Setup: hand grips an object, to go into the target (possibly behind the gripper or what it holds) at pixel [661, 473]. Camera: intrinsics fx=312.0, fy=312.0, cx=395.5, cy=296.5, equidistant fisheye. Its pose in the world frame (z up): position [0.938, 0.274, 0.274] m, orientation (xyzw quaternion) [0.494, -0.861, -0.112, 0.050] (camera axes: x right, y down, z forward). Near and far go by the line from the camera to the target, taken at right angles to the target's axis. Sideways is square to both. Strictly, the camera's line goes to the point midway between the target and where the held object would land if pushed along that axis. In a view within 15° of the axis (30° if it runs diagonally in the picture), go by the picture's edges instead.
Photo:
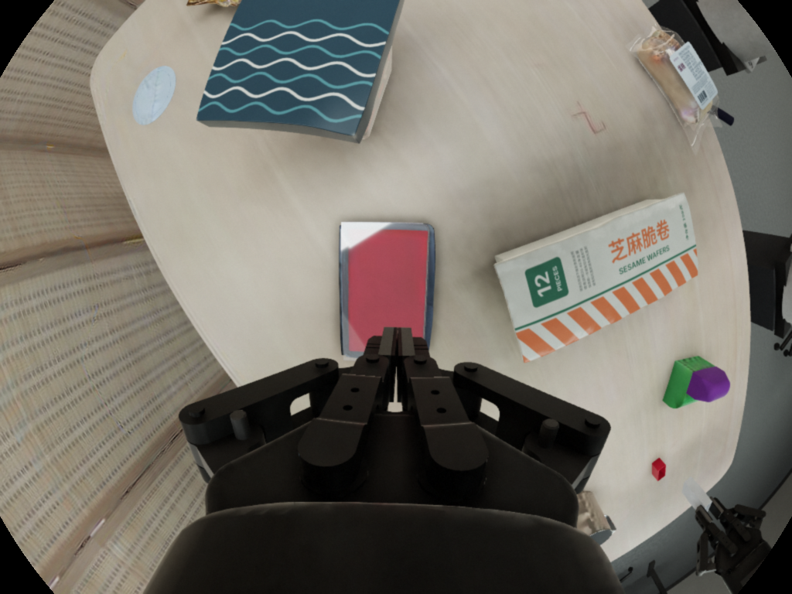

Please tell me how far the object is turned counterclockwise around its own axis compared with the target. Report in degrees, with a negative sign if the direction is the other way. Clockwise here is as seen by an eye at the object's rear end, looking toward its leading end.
-3
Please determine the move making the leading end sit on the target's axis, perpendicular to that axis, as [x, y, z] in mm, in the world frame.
[-7.8, 16.5, 0.0]
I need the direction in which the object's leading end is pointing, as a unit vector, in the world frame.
[0.00, -0.01, -1.00]
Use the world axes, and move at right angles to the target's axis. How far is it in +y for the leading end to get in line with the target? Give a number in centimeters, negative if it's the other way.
1.65
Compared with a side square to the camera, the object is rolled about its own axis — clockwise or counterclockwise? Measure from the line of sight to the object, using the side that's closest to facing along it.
Clockwise
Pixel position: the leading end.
(686, 484)
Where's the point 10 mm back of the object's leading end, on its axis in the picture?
(689, 488)
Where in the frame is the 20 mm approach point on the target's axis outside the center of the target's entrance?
(667, 480)
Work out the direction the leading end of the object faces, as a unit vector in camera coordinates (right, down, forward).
[0.03, -0.25, 0.97]
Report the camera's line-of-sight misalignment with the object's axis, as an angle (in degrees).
70
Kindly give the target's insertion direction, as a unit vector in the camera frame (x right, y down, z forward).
[0.03, -0.24, 0.97]
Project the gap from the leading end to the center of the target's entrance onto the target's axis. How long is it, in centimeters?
5.30 cm
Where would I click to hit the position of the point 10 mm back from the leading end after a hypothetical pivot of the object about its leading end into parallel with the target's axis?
(689, 488)
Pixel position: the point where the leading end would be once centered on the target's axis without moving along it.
(678, 493)
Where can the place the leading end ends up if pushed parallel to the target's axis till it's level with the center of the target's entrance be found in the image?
(669, 465)
